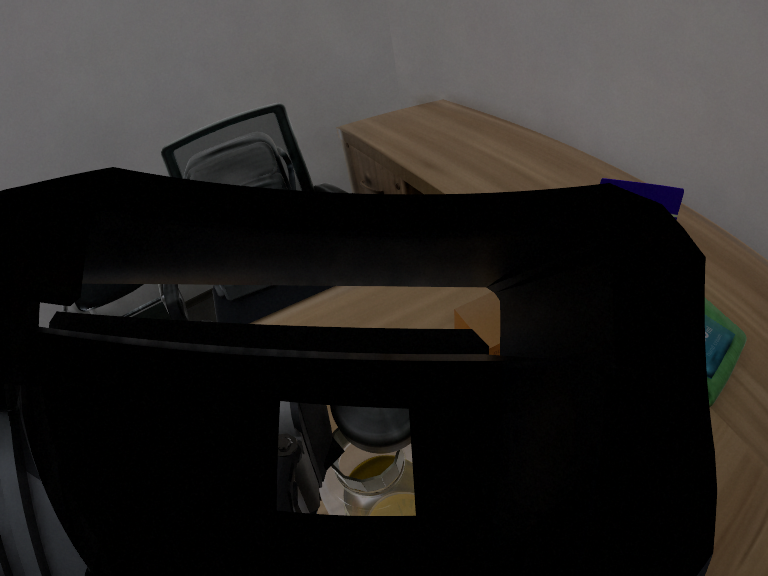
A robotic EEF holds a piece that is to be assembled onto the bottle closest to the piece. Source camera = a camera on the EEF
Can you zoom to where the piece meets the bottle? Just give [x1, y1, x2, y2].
[280, 360, 480, 560]
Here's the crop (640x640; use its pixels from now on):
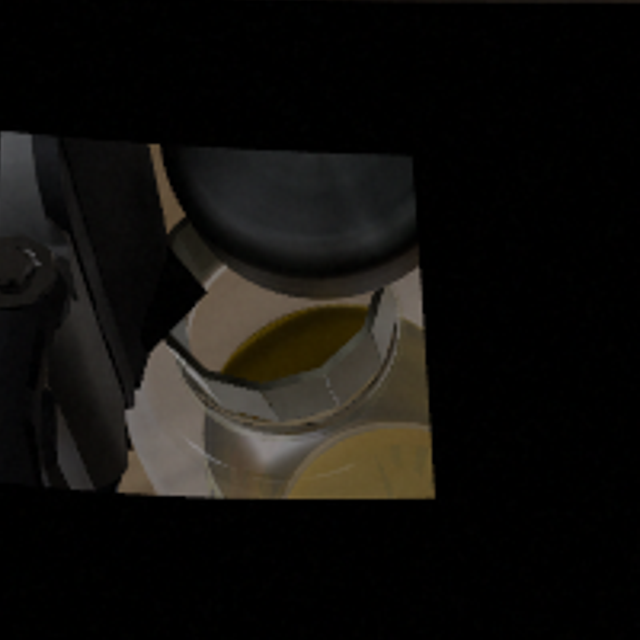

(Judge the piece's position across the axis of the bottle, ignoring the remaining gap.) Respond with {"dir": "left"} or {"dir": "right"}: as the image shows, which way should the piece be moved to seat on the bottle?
{"dir": "left"}

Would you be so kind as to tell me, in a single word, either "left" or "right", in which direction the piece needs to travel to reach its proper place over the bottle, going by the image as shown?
left

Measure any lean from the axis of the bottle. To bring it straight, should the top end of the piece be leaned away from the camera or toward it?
Lean it 13 degrees away from the camera.

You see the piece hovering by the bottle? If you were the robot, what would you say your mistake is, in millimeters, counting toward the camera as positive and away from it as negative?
-6.8 mm

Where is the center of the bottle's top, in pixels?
(266, 279)

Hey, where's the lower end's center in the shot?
(324, 156)

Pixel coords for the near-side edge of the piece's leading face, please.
(378, 291)

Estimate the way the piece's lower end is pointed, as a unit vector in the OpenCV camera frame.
[0.05, 0.57, 0.82]

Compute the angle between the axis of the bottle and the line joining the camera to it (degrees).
26°

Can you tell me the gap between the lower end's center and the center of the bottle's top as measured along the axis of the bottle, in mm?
17.1 mm

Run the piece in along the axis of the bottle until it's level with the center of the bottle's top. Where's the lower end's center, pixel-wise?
(340, 210)

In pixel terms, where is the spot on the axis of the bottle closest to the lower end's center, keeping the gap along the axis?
(243, 231)
